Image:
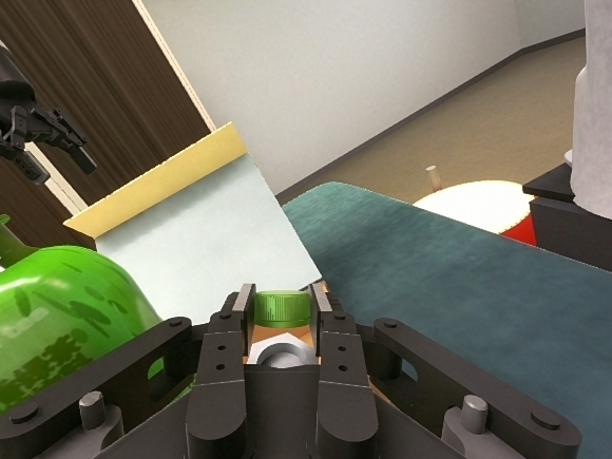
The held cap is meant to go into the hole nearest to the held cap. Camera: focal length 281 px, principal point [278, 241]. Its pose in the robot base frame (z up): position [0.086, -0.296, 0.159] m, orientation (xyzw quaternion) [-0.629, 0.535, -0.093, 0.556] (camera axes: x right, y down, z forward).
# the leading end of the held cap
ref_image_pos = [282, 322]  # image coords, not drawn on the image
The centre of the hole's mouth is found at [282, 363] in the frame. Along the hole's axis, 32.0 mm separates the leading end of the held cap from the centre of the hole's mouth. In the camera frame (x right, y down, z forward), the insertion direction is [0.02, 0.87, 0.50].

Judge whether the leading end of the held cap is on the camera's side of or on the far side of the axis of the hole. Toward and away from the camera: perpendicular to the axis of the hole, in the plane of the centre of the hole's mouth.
Far side
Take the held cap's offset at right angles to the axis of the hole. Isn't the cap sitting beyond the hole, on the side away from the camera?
Yes
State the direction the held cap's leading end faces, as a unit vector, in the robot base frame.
[-0.63, 0.14, -0.77]
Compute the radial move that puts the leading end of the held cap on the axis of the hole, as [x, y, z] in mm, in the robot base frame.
[-1.8, -0.7, -0.1]
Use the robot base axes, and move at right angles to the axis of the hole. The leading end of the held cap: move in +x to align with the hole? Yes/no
No
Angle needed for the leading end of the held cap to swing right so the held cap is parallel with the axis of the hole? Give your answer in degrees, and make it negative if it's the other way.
1
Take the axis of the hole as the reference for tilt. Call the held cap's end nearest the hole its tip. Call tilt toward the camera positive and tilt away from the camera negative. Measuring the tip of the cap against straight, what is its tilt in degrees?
+35°
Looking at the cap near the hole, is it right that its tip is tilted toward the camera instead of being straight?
Yes
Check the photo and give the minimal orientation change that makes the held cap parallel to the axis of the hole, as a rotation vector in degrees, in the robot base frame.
[14, -28, -16]
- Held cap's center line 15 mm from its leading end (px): [281, 293]
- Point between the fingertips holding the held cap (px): [282, 304]
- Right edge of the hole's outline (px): [309, 363]
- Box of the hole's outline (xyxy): [256, 342, 309, 389]
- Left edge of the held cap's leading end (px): [253, 322]
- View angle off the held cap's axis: 79 degrees
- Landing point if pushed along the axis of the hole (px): [282, 361]
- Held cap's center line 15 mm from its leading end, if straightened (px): [281, 300]
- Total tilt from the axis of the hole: 35 degrees
